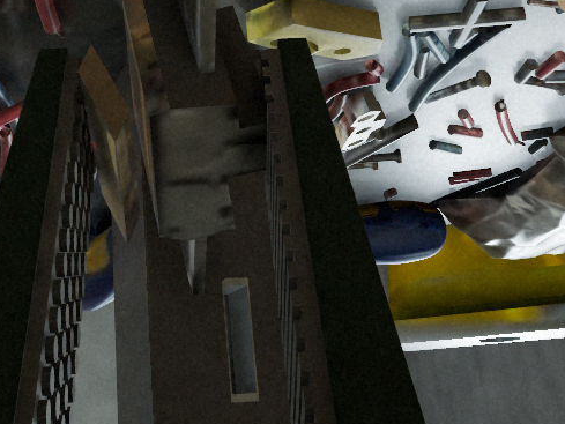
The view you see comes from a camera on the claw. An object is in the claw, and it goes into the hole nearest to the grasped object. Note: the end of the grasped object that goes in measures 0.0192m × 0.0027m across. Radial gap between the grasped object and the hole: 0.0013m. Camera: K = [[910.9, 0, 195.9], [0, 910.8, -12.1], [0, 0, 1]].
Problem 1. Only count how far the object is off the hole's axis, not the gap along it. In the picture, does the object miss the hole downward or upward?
It misses upward in the picture.
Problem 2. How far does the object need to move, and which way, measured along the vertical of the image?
19.7 mm toward the bottom
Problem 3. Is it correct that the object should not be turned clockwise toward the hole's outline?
No
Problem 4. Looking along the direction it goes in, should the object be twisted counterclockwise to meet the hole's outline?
No.
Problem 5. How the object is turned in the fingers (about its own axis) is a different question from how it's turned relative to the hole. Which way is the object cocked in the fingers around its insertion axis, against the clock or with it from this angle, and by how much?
Against the clock, 11°
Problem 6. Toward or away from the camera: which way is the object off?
Toward the camera
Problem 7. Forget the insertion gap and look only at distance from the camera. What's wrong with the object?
Too close to the camera.
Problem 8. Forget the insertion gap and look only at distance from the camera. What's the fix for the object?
Move it away from the camera.
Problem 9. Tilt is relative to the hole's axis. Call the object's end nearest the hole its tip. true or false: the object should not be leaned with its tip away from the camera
true
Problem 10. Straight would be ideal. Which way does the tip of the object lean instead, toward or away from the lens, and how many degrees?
Away from the lens, 4°
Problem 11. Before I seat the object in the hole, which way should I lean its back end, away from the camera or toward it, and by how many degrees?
Away from the camera, by 4 degrees.
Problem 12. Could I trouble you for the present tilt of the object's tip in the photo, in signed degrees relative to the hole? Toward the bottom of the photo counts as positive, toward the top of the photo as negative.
+27°
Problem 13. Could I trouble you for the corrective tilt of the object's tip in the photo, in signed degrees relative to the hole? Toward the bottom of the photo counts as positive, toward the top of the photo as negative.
-27°
